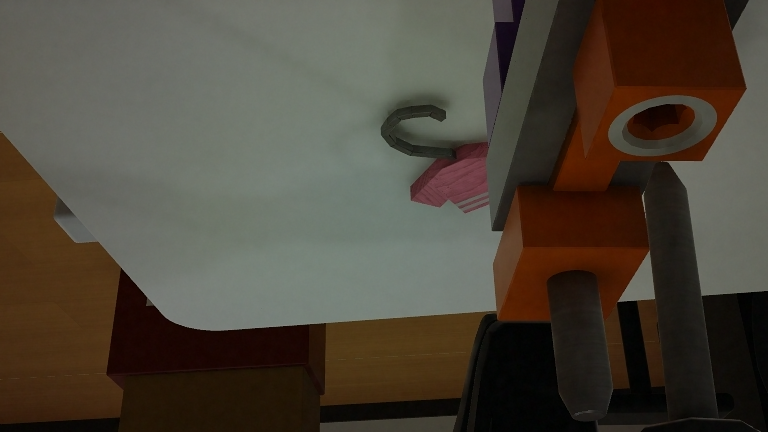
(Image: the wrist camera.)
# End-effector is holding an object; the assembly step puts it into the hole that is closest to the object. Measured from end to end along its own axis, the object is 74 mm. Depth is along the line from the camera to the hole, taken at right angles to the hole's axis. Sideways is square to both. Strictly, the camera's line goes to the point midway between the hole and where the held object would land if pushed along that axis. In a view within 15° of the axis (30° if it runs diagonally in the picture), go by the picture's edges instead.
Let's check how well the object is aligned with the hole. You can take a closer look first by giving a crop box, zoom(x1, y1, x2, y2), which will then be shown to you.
zoom(408, 0, 768, 360)
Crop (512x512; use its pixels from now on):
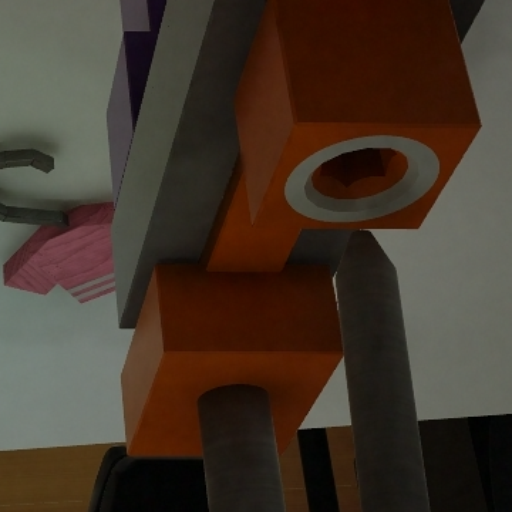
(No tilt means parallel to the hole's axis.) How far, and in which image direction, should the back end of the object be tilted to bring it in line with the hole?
3° to the right
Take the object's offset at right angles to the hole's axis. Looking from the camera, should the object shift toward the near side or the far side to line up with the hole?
Near side
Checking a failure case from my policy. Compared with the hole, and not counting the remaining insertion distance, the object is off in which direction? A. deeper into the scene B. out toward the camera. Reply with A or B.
A
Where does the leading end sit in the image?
(360, 233)
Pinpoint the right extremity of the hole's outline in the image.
(414, 169)
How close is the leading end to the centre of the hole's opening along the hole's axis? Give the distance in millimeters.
2.7 mm
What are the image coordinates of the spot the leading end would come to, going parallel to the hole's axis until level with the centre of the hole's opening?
(356, 210)
